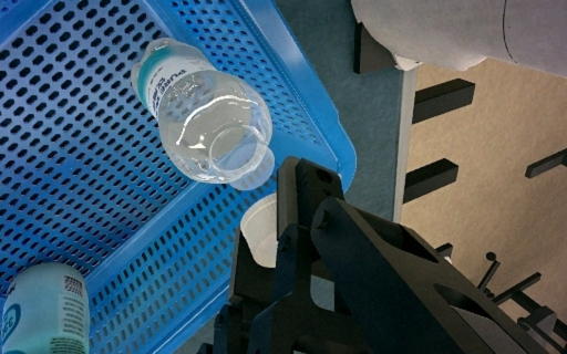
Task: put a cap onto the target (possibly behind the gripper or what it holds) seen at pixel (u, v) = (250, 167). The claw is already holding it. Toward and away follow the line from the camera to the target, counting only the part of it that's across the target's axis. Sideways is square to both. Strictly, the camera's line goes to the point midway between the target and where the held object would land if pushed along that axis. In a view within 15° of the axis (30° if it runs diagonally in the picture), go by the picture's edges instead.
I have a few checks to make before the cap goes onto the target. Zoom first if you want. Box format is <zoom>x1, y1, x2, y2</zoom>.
<zoom>190, 120, 350, 280</zoom>
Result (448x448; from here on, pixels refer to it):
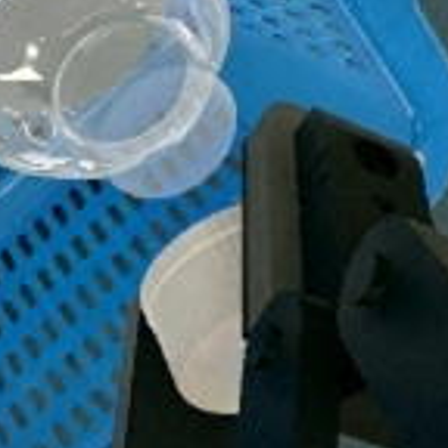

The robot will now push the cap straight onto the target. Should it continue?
No. Tilt the cap's rear end 13.9° right and 13.4° to the near side, pivoting on its leading end. Move the cap 4.1 mm right and 2.9 mm to the far side. Then slide it straight on.
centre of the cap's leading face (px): [246, 266]
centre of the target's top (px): [169, 134]
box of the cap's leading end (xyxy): [139, 193, 348, 330]
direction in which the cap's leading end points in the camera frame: [-0.35, -0.73, 0.58]
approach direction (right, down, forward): [-0.46, -0.47, 0.76]
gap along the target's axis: 38.6 mm
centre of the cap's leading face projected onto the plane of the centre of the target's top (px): [141, 139]
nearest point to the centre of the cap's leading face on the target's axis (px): [278, 257]
